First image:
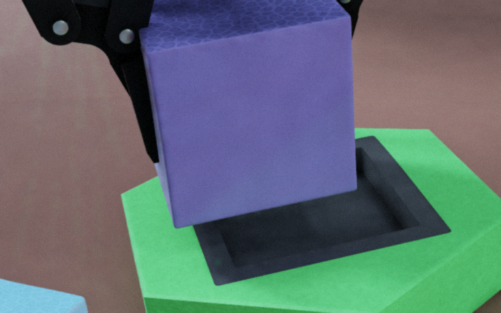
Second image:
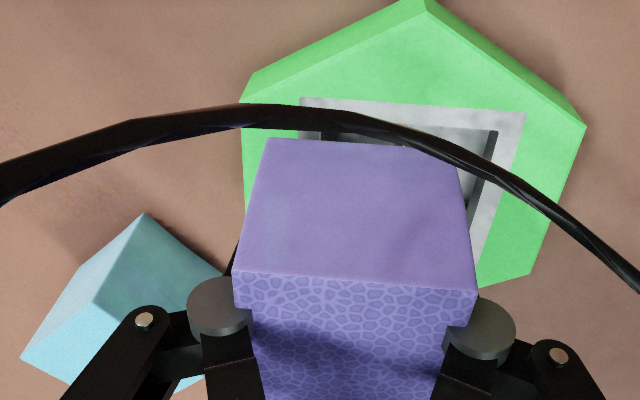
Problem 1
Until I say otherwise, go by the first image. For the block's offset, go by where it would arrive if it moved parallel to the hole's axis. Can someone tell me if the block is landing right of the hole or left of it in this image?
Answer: It's landing left of it.
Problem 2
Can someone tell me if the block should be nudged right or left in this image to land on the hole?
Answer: It should be nudged right.
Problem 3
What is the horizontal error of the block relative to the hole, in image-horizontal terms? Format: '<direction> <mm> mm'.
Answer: left 17.9 mm
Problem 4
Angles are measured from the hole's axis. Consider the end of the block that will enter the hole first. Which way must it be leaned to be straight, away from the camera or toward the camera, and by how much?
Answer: Toward the camera, 4°
